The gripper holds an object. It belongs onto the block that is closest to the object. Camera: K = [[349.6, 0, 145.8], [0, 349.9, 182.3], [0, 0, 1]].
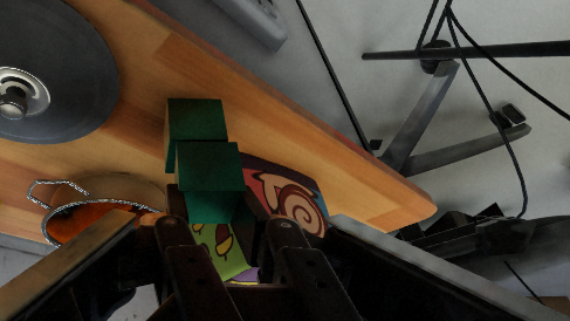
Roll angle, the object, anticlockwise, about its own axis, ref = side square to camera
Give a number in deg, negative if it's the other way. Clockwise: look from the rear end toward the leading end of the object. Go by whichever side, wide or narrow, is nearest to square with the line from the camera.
-11
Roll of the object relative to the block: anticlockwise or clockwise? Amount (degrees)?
Anticlockwise, 3°
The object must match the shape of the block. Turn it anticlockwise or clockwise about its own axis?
Clockwise
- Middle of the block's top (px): (194, 157)
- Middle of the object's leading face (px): (203, 160)
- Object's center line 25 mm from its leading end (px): (208, 201)
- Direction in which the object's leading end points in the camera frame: [0.01, -0.80, 0.60]
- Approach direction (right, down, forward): [0.00, -0.83, 0.56]
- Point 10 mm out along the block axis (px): (196, 173)
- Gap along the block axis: 3 mm
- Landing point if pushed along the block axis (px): (203, 156)
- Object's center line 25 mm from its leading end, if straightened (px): (208, 202)
